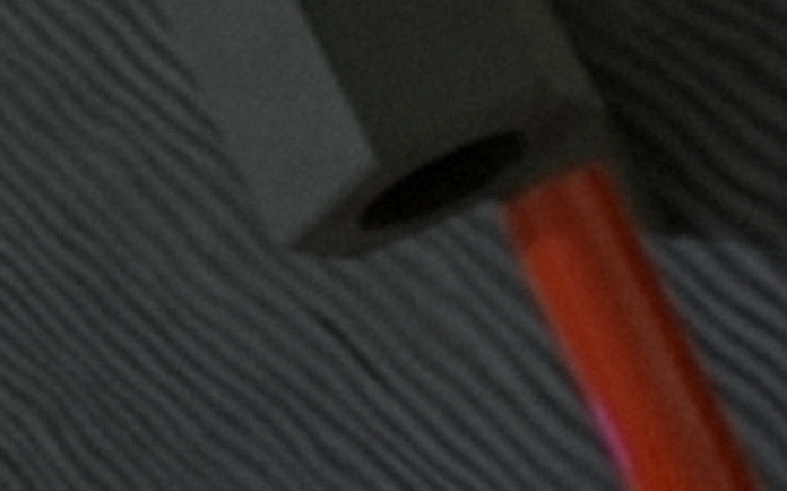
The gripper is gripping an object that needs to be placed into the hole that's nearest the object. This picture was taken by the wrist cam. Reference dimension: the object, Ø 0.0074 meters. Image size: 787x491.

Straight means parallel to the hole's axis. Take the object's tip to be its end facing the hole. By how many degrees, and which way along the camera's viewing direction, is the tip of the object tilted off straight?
4° toward the camera
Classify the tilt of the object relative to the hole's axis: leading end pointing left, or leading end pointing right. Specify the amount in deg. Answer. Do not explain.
2° right
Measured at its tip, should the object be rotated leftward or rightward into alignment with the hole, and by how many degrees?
Leftward, 2°
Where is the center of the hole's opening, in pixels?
[446, 181]
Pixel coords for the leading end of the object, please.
[552, 189]
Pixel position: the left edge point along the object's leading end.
[499, 214]
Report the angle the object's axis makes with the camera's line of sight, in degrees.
82
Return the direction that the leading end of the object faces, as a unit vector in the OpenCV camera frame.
[-0.42, -0.89, 0.16]
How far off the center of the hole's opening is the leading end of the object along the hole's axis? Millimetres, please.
3.8 mm
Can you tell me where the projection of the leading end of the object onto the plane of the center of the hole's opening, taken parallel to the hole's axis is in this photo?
[525, 138]
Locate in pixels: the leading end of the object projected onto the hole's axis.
[472, 232]
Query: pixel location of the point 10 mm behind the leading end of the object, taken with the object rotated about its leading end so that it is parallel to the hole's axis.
[625, 327]
